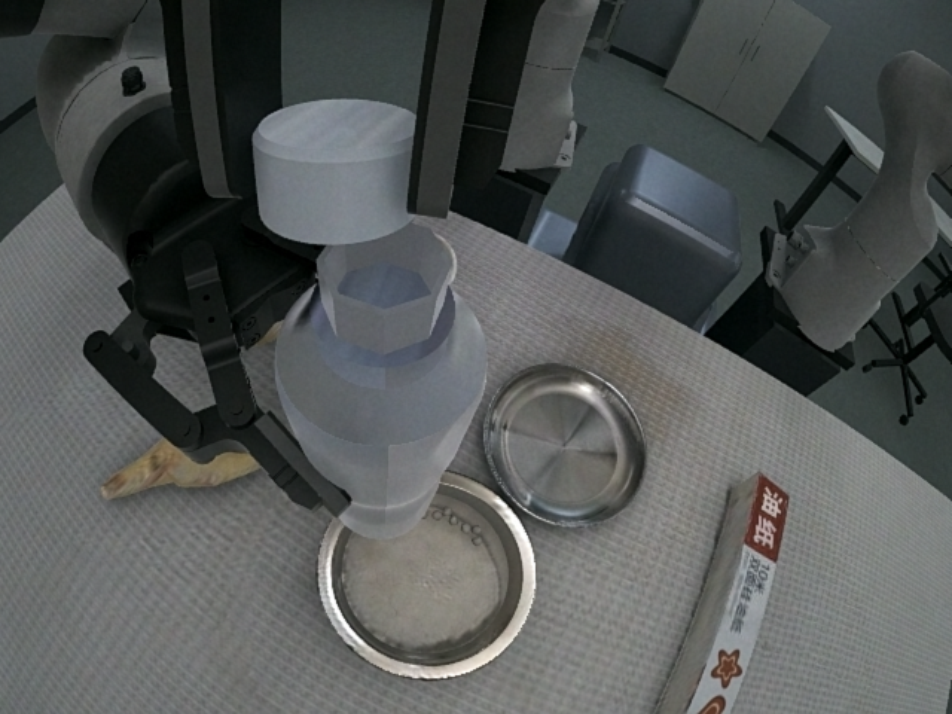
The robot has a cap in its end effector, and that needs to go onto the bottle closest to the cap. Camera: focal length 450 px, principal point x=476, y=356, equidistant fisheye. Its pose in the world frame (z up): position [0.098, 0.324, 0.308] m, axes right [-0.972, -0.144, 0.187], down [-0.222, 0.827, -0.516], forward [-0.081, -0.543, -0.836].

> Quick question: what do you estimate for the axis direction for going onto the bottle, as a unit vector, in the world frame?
[0.00, 0.00, -1.00]
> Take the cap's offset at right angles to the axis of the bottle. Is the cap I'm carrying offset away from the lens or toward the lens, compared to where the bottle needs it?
It's offset away from the lens.
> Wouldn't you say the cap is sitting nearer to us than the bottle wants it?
No
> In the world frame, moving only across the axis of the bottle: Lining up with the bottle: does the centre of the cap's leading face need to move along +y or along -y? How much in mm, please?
+y, 7.6 mm
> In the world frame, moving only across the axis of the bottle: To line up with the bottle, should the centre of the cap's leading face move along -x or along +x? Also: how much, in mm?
-x, 11.8 mm
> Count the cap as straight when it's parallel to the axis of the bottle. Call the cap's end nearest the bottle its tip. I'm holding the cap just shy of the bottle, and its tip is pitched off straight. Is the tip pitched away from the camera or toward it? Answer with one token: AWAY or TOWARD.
TOWARD
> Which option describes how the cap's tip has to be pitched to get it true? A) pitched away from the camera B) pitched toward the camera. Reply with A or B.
A
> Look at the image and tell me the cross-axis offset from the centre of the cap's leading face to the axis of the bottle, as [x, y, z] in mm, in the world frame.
[-11.8, 7.6, 0.0]
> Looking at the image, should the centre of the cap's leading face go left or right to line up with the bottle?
right
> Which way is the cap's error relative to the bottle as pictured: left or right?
Left
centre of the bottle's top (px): x=384, y=259
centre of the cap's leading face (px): x=338, y=200
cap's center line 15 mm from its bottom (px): x=339, y=128
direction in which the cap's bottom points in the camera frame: [-0.17, 0.67, 0.73]
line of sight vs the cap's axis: 62°
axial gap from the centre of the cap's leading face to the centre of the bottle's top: 5.7 mm
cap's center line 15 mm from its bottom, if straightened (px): x=337, y=135
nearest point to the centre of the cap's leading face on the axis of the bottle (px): x=385, y=238
